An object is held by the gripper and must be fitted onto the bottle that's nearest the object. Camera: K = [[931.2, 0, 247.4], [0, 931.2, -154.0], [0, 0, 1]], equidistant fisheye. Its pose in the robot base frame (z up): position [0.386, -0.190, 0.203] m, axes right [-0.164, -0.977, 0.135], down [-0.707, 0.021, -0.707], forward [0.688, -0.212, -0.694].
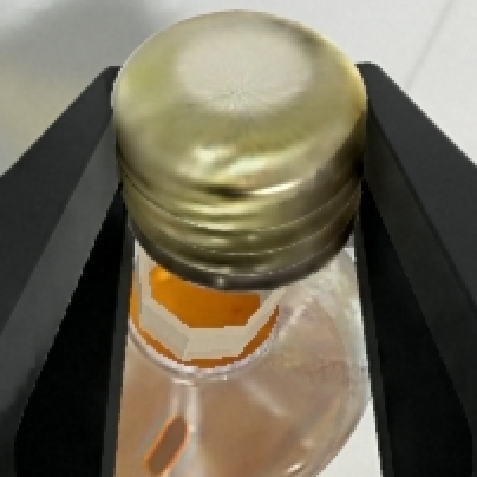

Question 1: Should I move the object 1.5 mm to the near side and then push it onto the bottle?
No. That move goes the wrong way. Swing the object's upper end 10 deg right and 9 deg to the near side, pivoting on its bottom. Move the object 1.5 mm to the far side. Then guide it straight on.
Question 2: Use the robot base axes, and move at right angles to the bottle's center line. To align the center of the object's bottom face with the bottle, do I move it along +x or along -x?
+x
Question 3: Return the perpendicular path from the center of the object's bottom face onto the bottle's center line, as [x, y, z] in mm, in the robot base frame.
[1.7, 0.0, 0.0]
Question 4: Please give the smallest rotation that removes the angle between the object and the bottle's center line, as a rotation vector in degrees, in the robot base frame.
[5, -12, 0]
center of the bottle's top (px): [211, 270]
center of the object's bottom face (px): [242, 192]
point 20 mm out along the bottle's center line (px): [226, 222]
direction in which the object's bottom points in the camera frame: [-0.01, 0.83, 0.55]
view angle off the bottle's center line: 20 deg
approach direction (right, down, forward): [-0.14, 0.71, 0.69]
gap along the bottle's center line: 34.1 mm
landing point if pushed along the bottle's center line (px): [213, 280]
